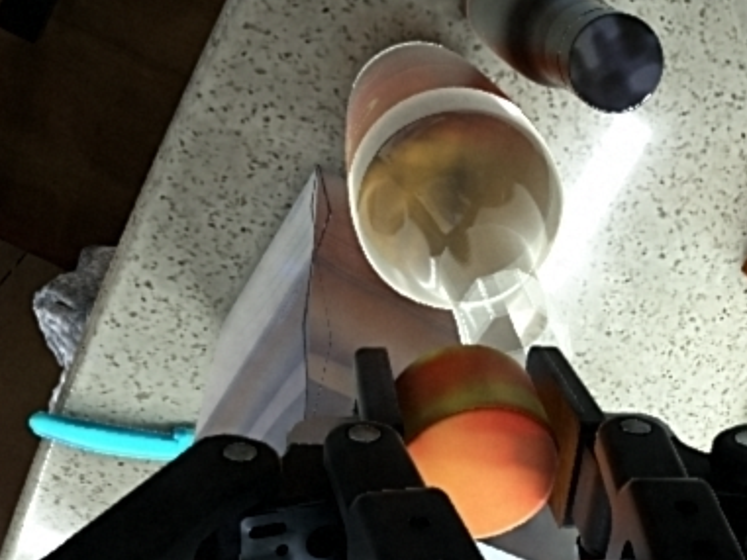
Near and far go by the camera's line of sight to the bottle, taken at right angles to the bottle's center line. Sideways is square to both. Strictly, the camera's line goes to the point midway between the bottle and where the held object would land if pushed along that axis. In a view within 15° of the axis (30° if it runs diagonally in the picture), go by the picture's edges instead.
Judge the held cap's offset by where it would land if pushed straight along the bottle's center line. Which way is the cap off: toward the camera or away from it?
Toward the camera, 6.9 mm.
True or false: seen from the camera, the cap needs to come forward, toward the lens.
False
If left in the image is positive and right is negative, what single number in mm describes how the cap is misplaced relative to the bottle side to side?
+15.9 mm
